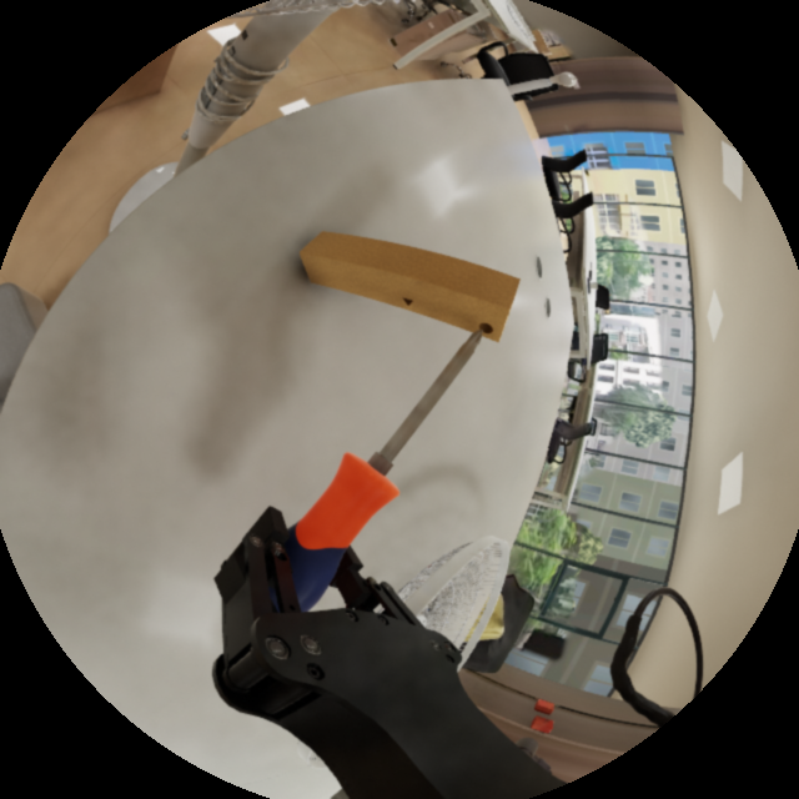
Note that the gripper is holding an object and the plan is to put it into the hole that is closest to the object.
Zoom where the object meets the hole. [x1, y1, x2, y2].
[400, 280, 530, 410]
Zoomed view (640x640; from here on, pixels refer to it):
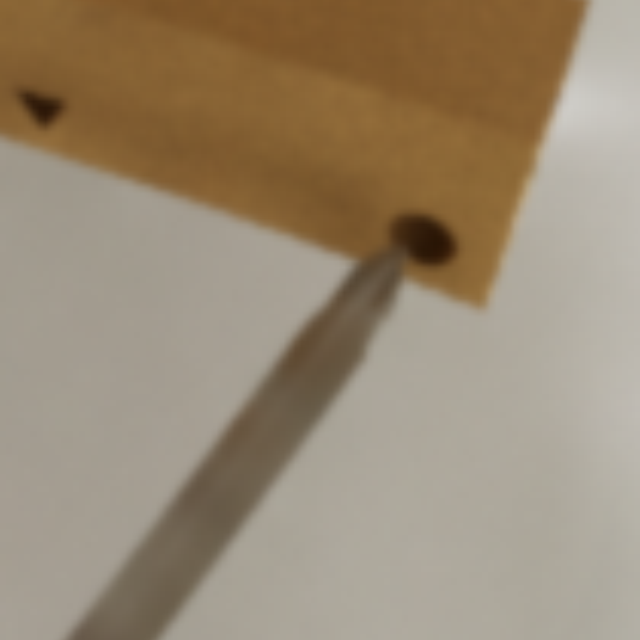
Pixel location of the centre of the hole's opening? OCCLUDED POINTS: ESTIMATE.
(422, 240)
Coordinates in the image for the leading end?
(401, 250)
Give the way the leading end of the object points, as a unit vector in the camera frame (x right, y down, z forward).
[0.61, -0.77, 0.18]
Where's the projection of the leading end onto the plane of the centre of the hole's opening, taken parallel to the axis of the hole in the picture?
(413, 221)
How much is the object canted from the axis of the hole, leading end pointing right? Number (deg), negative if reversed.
11
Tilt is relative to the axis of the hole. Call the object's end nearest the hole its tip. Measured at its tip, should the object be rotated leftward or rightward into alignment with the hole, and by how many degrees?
Leftward, 11°
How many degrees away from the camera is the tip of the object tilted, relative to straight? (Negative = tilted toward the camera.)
-8°
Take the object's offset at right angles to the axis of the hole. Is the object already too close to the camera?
Yes
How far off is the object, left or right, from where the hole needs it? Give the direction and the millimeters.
1.6 mm left
